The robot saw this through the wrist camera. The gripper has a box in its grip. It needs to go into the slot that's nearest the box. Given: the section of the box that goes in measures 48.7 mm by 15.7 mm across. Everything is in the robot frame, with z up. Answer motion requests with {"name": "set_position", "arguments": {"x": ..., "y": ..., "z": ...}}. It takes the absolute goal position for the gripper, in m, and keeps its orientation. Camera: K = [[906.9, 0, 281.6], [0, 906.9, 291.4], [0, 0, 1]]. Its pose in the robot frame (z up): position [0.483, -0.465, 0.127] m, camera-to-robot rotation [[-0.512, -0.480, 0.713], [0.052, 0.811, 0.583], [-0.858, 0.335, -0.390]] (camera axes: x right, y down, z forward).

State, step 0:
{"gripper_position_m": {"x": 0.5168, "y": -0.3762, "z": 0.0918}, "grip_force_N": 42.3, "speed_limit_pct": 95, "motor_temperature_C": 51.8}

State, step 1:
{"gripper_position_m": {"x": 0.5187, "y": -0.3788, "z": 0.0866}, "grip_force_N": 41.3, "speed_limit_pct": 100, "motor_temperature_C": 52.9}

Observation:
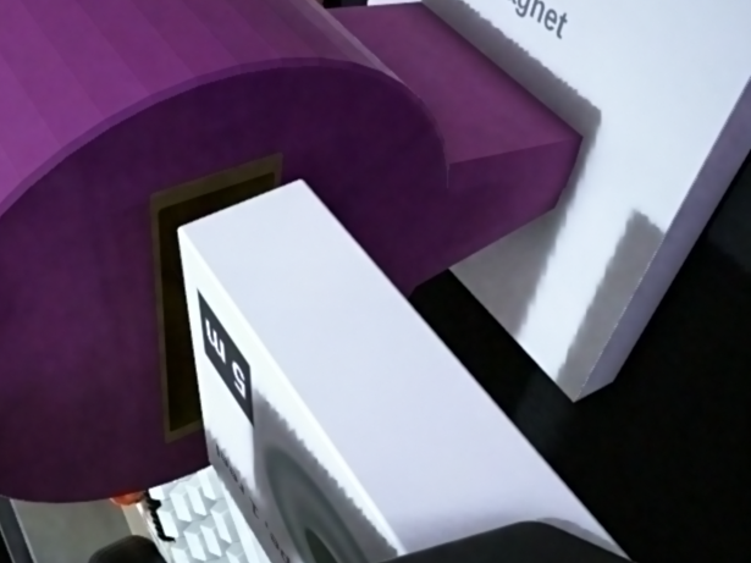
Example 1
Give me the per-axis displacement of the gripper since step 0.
{"x": 0.0019, "y": -0.0026, "z": -0.0052}
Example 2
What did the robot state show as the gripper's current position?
{"x": 0.5187, "y": -0.3788, "z": 0.0866}
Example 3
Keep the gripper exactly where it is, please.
{"name": "set_position", "arguments": {"x": 0.5187, "y": -0.3788, "z": 0.0866}}
